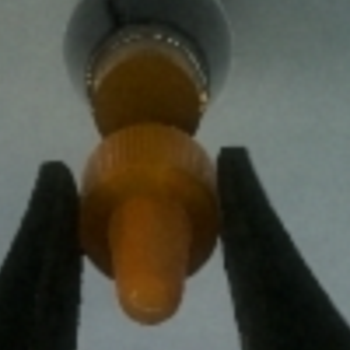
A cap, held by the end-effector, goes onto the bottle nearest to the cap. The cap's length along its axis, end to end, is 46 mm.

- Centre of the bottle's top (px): (147, 109)
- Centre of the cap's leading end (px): (149, 185)
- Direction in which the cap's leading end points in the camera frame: [-0.04, -0.32, 0.95]

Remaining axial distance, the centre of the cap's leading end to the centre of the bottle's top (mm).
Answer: Hard to tell at this size: about 0 to 18 mm. A closer look would help.
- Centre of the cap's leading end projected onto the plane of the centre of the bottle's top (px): (149, 178)
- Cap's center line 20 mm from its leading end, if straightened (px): (149, 222)

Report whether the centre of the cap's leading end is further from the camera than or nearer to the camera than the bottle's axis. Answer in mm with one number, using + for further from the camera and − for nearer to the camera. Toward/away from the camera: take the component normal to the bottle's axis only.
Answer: 16.9

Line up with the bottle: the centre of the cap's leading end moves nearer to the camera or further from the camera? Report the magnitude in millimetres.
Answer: 16.9 mm nearer

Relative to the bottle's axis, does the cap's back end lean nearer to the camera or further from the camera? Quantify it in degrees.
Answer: 5 degrees further

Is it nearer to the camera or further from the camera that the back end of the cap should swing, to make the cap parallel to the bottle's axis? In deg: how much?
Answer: 5 degrees nearer
